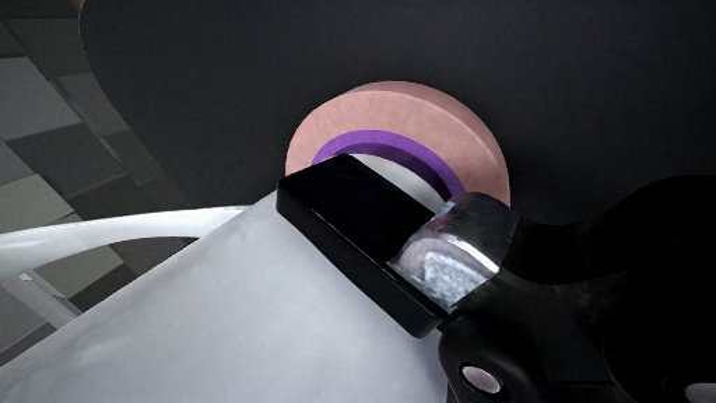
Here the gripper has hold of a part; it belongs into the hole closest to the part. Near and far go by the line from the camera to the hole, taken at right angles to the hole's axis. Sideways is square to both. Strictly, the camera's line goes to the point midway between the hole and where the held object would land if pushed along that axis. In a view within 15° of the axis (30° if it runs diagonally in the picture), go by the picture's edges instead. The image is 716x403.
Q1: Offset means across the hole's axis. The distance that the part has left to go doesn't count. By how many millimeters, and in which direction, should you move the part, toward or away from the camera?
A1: 8.8 mm away from the camera
